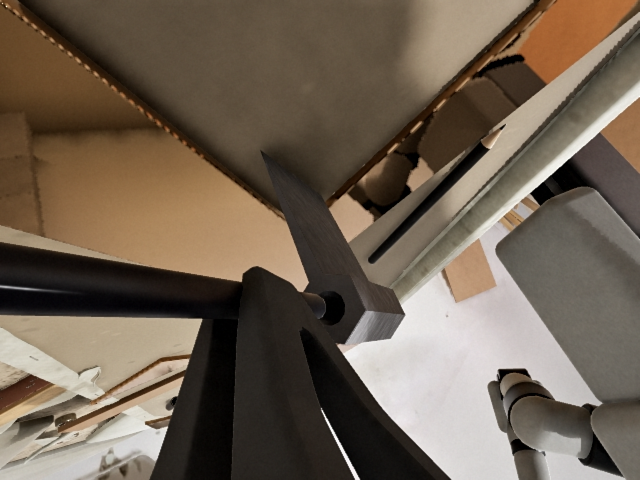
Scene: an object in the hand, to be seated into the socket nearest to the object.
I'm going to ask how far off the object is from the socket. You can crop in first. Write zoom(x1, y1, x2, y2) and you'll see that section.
zoom(280, 260, 380, 360)
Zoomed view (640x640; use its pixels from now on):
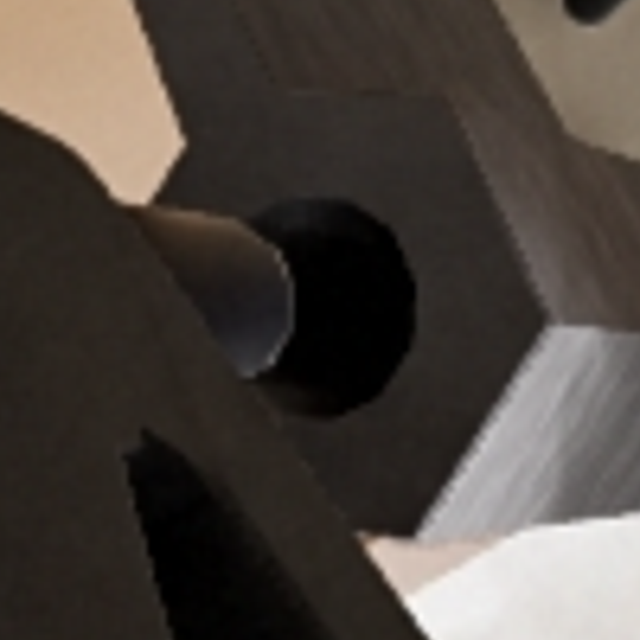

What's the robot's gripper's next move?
Shift the object 2.9 mm farther from the camera. Then guide it straight in.
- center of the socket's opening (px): x=311, y=306
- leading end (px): x=231, y=304
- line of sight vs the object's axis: 25.0°
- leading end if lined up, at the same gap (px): x=174, y=292
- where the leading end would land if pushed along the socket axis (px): x=363, y=317
